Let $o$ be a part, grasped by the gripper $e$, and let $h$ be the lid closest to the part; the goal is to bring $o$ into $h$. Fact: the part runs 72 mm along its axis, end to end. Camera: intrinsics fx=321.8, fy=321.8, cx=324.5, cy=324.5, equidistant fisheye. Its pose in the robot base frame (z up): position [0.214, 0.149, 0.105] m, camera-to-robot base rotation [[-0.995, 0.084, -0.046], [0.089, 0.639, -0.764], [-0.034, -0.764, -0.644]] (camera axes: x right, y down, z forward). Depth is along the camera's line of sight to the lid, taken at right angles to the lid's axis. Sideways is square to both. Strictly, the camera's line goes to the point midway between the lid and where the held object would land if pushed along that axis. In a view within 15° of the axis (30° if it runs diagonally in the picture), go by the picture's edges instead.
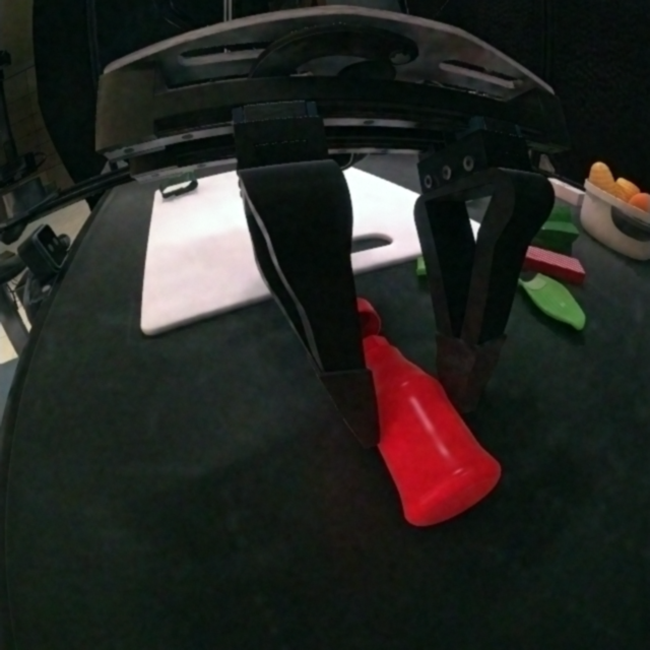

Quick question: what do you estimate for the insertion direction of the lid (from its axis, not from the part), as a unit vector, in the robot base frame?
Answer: [0.15, -0.98, -0.12]
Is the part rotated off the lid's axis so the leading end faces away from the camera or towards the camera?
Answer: towards
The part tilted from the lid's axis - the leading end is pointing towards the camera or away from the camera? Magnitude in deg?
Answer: 2 degrees towards
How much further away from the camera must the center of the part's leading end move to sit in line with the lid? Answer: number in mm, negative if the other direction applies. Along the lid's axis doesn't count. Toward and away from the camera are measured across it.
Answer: -2.1
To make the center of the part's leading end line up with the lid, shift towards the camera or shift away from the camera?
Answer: towards
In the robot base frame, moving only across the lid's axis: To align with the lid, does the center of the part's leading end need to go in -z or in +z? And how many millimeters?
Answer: 2.1 mm +z
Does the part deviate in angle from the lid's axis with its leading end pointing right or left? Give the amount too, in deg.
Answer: 0 degrees
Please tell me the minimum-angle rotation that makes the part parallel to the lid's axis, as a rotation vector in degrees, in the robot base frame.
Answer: [2, 0, -1]
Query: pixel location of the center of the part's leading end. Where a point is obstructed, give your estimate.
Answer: (370, 350)
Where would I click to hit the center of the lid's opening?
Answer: (359, 329)
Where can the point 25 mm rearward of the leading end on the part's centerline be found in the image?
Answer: (395, 392)
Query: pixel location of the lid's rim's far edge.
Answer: (367, 342)
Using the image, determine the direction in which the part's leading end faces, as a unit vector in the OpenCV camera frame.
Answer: [-0.26, -0.54, 0.80]
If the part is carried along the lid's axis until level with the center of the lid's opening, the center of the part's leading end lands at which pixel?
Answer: (360, 333)
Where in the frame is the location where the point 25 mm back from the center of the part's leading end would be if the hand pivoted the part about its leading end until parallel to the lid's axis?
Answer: (394, 391)
